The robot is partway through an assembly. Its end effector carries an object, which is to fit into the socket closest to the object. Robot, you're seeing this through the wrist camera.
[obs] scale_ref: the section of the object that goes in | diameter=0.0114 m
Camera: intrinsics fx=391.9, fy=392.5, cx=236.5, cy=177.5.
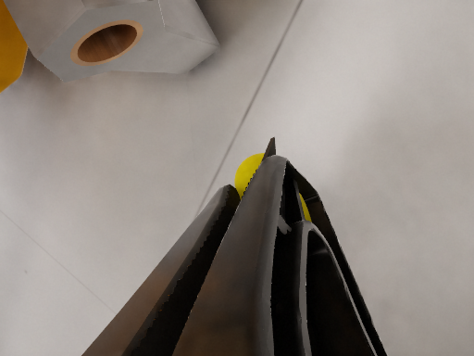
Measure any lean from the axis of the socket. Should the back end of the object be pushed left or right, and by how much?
Right, 6°
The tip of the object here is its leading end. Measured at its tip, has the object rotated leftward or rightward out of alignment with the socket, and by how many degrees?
Rightward, 6°
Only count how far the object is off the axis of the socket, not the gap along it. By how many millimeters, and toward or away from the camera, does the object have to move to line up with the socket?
4.3 mm away from the camera.
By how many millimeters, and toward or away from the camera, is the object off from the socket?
4.3 mm toward the camera.
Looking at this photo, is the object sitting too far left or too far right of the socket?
It's sitting too far right.
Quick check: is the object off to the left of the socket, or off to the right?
It's off to the right.
